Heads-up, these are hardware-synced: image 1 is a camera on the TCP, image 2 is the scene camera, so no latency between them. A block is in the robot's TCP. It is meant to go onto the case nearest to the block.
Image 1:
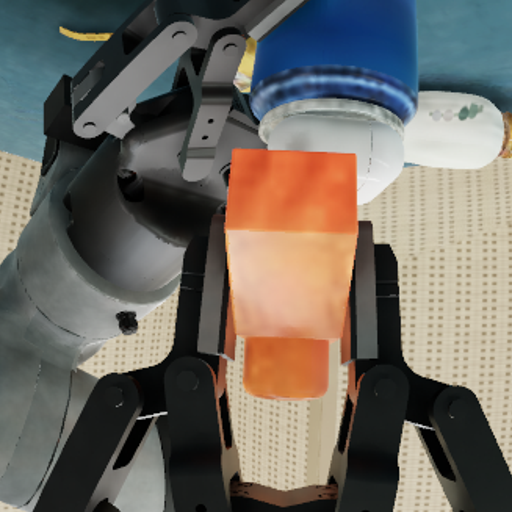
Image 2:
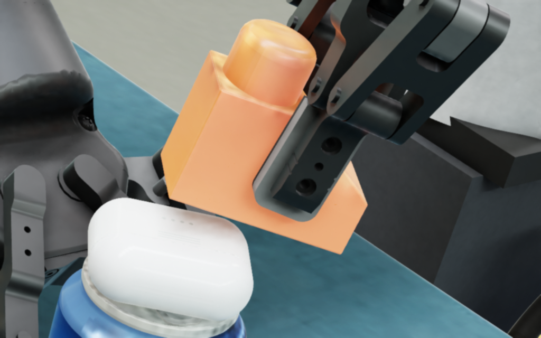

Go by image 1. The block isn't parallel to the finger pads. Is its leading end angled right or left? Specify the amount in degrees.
0°
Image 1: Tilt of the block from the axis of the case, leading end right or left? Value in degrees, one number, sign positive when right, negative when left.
-1
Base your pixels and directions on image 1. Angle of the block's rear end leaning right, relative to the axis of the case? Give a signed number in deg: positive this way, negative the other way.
1
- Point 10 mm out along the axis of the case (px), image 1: (328,221)
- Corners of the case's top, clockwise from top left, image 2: (114,191), (236,217), (244,269), (116,243)
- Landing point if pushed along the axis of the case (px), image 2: (244,223)
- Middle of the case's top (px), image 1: (329,193)
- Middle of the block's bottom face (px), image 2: (250,204)
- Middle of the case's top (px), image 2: (178,230)
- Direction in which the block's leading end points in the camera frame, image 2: [-0.42, 0.82, 0.39]
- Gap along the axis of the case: 7 mm
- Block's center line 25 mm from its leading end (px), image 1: (290,280)
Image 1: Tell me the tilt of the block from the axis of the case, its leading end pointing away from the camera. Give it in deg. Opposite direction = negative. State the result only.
8
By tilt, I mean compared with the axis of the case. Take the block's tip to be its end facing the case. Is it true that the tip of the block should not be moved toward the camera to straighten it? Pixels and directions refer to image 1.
No
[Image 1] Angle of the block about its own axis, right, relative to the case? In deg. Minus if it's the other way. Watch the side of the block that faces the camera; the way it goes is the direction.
-4
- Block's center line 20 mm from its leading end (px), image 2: (275,154)
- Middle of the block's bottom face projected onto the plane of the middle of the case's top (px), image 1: (294,173)
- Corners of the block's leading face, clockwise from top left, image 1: (232,147), (357,152), (333,229), (251,225)
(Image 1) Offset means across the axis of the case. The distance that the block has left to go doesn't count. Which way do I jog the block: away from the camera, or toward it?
away
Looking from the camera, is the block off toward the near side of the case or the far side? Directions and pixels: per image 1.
Near side
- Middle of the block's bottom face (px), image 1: (293,196)
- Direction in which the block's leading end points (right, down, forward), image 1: [0.02, -0.92, 0.38]
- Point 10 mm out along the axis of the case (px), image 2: (186,203)
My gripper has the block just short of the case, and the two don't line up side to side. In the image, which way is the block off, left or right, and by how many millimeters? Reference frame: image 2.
Right, 20 mm
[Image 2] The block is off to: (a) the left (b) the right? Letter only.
b
